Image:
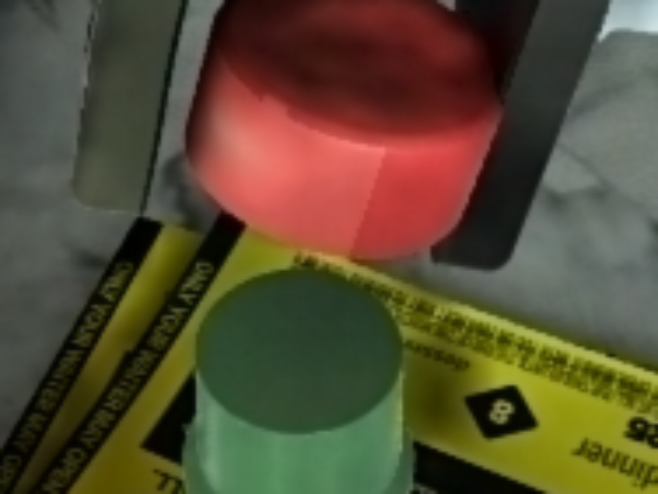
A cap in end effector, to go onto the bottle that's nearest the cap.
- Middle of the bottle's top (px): x=299, y=348
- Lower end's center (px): x=326, y=163
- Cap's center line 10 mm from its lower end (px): x=354, y=75
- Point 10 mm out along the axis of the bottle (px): x=298, y=283
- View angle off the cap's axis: 53°
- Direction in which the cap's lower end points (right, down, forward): [-0.21, 0.72, 0.67]
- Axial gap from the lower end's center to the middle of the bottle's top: 0.024 m
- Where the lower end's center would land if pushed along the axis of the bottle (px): x=325, y=327
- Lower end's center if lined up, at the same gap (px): x=296, y=184
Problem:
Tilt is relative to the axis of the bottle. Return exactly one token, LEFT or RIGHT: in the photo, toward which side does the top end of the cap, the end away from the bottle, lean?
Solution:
RIGHT
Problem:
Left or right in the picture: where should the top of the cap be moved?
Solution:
Left
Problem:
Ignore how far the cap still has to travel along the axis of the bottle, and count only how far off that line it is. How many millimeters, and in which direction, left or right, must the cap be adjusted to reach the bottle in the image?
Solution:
3 mm, left
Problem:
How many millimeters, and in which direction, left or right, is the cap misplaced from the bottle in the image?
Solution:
3 mm, right
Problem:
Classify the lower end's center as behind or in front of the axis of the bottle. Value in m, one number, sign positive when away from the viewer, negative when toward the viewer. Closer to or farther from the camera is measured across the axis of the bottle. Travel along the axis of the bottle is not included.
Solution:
+0.003
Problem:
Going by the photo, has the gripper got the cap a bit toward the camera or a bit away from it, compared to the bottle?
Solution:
A bit away from the camera, 3 mm.
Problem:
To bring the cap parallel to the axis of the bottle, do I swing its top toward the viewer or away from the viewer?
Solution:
Toward
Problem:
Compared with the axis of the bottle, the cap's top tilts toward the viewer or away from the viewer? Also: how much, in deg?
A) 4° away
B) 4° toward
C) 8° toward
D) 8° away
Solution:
D
